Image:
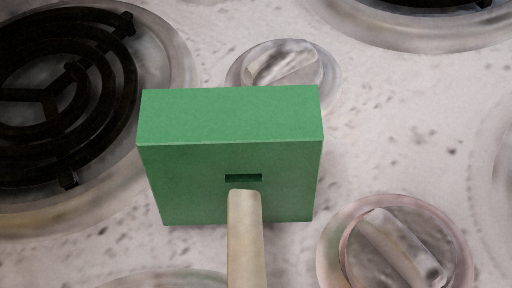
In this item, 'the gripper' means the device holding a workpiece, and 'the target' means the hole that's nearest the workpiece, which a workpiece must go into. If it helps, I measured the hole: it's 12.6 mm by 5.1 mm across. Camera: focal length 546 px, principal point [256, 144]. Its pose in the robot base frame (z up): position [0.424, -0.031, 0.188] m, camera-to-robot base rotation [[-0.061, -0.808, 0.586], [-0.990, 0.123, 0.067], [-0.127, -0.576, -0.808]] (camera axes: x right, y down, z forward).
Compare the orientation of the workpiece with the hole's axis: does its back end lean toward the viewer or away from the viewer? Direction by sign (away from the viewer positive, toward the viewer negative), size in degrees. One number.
+4
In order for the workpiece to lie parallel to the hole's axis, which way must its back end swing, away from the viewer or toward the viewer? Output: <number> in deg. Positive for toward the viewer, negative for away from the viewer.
+4
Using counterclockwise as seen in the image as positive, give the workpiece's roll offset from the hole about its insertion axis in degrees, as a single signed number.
-10
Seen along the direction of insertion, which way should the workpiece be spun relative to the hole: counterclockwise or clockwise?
It should be spun counterclockwise.
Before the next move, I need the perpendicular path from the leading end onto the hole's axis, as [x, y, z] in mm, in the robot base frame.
[0.0, 0.6, -2.3]
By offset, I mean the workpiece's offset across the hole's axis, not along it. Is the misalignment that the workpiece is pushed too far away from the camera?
No
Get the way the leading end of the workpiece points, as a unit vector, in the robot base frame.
[1.00, -0.06, 0.07]
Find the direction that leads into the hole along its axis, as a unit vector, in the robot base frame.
[1.00, -0.04, 0.00]
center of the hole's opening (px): [243, 178]
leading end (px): [244, 191]
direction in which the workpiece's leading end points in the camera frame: [-0.01, -0.85, 0.52]
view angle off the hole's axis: 58°
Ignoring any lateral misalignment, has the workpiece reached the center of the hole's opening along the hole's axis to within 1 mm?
no
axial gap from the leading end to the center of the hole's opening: 7 mm
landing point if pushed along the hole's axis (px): [244, 174]
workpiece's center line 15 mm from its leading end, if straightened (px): [244, 233]
